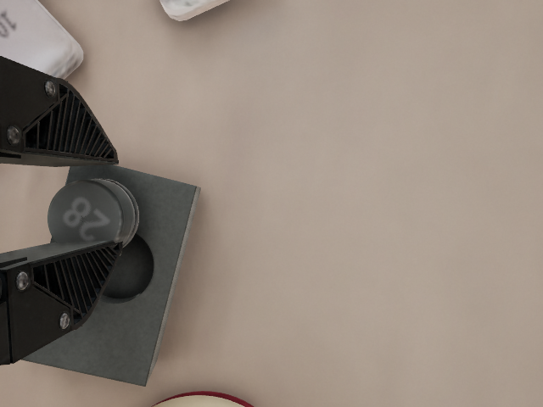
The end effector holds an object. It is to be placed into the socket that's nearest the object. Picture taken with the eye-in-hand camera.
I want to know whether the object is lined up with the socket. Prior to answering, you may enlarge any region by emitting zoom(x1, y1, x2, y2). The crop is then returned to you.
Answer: zoom(0, 50, 280, 330)
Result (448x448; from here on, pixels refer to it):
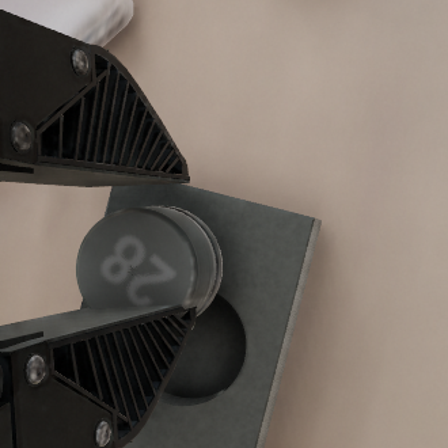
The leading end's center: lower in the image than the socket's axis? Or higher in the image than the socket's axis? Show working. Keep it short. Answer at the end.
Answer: Leading end at (164, 266), socket at (184, 345)
Gap along the axis ≈ 8.5 mm
Pushed straight in, it lands at (172, 265)
Its miss has a component of 80.3 px up in the image
Scale that way ≈ 3.76 px/mm
Offset = 80.3 / 3.76 = 21.4 mm
So: Higher
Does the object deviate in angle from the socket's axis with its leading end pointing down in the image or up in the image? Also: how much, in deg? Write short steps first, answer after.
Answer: Leading end at (164, 266)
10 mm back along its center line: (147, 268)
If it were straight, that would be at (153, 267)
The difference has a component of 1.1 px down in the image
At about 4.13 px/mm, that's 1.1 / 4.13 = 0.3 mm
Its tail end leans asin(0.3 / 10) = 2° that way, so its leading end points up in the image
So: Up, 2°
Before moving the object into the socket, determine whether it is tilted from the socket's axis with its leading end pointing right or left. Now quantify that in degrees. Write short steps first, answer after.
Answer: Leading end at (164, 266)
10 mm back along its center line: (147, 268)
If it were straight, that would be at (153, 267)
The difference has a component of 6.5 px left
At about 4.25 px/mm, that's 6.5 / 4.25 = 1.5 mm
Its tail end leans asin(1.5 / 10) = 9° that way, so its leading end points right
So: Right, 9°
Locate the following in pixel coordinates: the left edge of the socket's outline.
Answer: (121, 346)
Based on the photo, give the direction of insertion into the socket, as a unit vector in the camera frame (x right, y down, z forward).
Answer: [-0.09, -0.01, 1.00]
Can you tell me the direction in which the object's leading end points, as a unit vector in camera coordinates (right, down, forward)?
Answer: [0.07, -0.03, 1.00]
